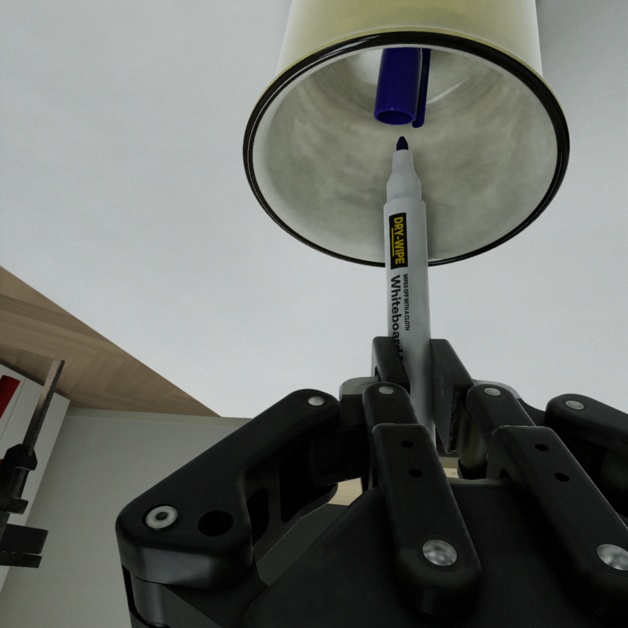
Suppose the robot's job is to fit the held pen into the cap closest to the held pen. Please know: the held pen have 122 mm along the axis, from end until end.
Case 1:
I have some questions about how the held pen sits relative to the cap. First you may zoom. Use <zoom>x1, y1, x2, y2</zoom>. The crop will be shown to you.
<zoom>320, 80, 460, 220</zoom>
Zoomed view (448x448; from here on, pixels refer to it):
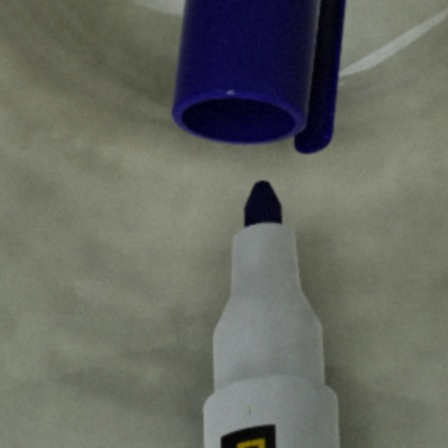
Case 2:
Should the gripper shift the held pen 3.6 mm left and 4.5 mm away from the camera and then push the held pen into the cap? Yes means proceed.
No. That move goes the wrong way. Tilt the held pen's back end 8° left and 13° away from the camera, pivoting on its leading end. Shift the held pen 3.6 mm left and 4.5 mm toward the camera. Then slide it straight in.
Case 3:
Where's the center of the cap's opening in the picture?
(238, 120)
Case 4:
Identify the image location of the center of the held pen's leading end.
(261, 181)
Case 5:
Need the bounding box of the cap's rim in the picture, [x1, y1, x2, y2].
[181, 97, 295, 141]
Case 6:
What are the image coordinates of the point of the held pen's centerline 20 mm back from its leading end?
(267, 337)
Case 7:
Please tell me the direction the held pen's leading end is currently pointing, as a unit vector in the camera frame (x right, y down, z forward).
[0.01, -0.98, 0.22]
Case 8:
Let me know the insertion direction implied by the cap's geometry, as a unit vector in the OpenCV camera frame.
[0.11, -0.99, -0.03]
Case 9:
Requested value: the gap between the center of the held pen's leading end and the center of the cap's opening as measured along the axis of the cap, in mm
5.3 mm
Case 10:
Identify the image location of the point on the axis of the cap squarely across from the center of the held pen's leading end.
(232, 166)
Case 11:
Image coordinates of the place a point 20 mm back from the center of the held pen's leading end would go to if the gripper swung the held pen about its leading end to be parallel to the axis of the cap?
(241, 350)
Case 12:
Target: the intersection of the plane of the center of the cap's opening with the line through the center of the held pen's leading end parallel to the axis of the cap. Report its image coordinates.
(266, 137)
